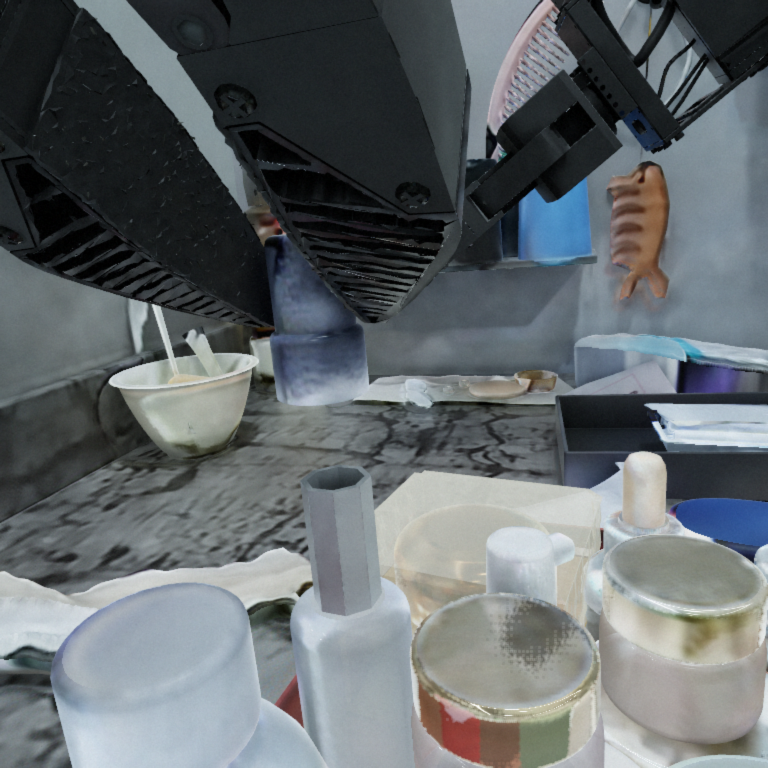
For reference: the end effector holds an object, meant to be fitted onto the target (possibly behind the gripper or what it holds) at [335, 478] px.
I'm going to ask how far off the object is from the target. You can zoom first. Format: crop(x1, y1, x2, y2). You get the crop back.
crop(140, 170, 510, 540)
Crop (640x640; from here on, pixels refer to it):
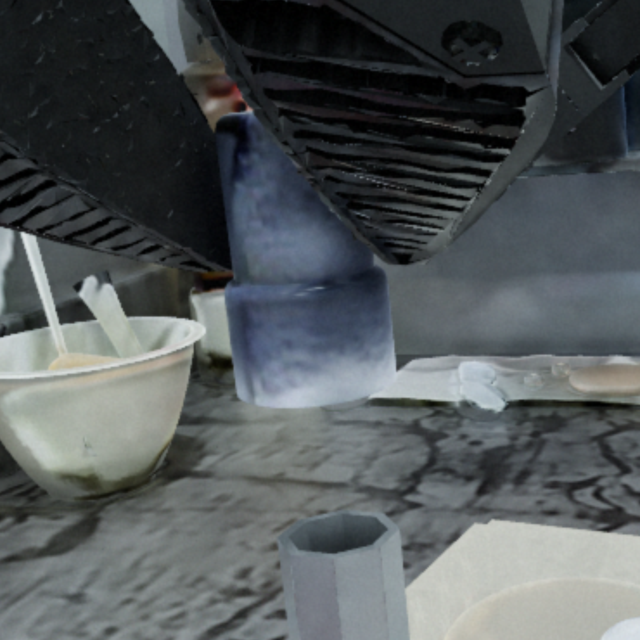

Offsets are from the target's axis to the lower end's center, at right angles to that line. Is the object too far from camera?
Yes

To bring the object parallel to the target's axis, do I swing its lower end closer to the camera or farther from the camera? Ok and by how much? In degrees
Closer, 1 degree

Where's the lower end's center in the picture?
[317, 383]

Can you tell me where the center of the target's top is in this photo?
[338, 532]

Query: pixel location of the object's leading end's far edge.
[315, 364]

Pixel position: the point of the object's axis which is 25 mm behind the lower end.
[295, 192]

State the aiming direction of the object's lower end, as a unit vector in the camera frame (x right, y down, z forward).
[0.08, 0.96, 0.26]

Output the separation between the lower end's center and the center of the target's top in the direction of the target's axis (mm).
19.9 mm

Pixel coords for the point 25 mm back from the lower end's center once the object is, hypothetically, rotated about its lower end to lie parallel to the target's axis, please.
[296, 192]

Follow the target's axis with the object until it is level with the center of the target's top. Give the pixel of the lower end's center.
[332, 524]

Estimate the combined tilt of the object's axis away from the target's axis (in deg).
1 degree
